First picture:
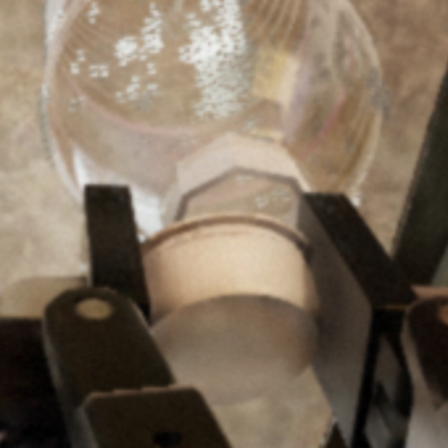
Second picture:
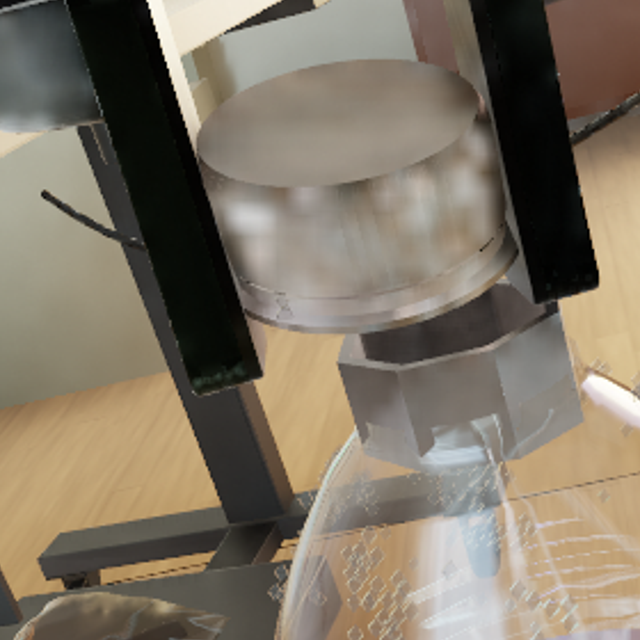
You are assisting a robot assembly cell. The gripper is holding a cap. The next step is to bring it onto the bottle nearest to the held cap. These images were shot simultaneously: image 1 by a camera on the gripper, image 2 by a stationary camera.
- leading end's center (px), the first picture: (214, 278)
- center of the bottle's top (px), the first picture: (244, 234)
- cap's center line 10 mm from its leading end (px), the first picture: (226, 332)
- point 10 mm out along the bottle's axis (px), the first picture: (254, 269)
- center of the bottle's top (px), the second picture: (447, 321)
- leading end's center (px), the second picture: (370, 251)
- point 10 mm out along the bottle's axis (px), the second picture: (423, 229)
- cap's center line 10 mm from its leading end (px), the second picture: (353, 158)
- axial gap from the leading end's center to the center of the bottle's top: 9.9 mm
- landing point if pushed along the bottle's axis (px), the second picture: (396, 342)
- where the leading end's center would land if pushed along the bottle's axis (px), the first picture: (206, 243)

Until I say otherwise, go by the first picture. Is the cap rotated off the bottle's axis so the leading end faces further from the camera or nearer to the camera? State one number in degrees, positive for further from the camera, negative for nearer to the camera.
-16.3

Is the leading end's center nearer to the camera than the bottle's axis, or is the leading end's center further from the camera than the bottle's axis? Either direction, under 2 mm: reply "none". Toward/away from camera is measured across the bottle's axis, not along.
none

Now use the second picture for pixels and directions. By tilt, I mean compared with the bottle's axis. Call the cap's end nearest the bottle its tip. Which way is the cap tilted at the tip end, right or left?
Left
